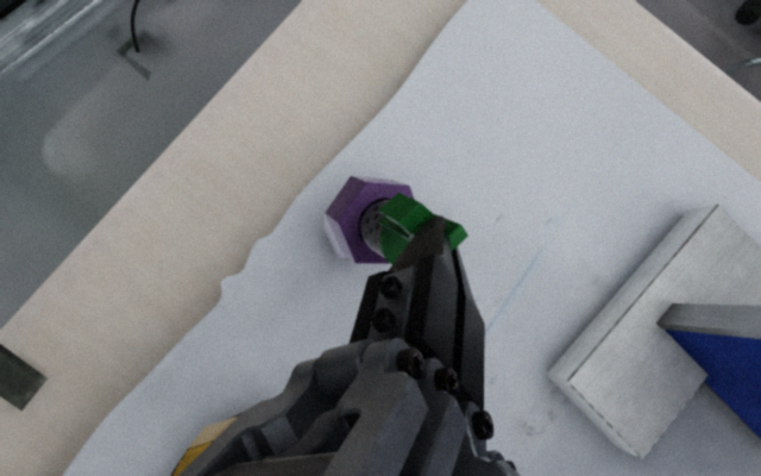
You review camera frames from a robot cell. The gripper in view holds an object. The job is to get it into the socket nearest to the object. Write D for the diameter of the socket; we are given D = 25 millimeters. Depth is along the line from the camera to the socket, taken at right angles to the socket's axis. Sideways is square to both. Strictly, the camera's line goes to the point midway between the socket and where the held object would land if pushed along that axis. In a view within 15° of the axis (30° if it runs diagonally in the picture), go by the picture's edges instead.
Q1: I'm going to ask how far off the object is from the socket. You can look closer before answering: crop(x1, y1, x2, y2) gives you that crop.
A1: crop(350, 140, 570, 360)
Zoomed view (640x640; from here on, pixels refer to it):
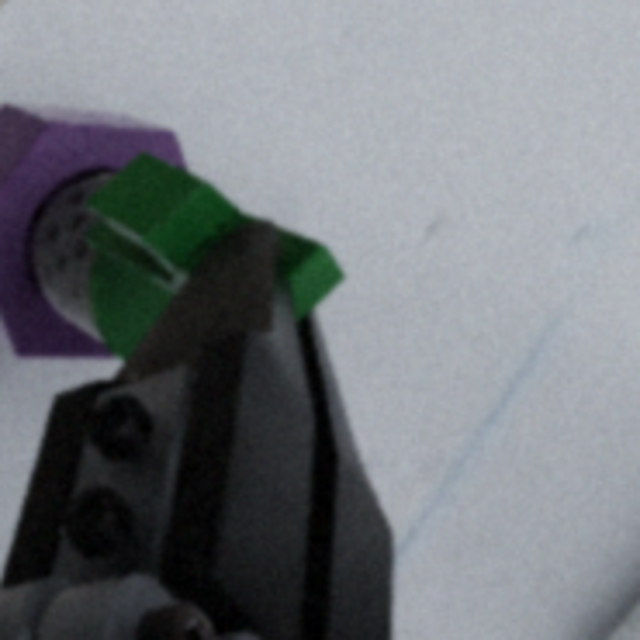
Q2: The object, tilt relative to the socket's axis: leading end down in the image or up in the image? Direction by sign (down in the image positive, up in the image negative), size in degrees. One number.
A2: +1
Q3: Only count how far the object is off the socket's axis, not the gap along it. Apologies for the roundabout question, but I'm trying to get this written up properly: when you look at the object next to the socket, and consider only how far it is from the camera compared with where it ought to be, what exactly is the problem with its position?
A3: It's too close to the camera
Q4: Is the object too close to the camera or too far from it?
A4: Too close
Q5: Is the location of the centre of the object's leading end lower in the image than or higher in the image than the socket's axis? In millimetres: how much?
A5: Higher, 0.1 mm
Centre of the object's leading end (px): (93, 242)
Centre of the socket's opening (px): (98, 246)
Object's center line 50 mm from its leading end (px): (264, 335)
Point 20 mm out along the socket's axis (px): (155, 279)
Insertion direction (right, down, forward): [-0.41, -0.26, 0.87]
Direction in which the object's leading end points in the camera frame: [-0.41, -0.25, 0.88]
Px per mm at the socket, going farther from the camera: 5.6
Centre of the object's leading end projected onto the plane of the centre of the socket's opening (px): (88, 239)
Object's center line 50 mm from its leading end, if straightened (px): (262, 340)
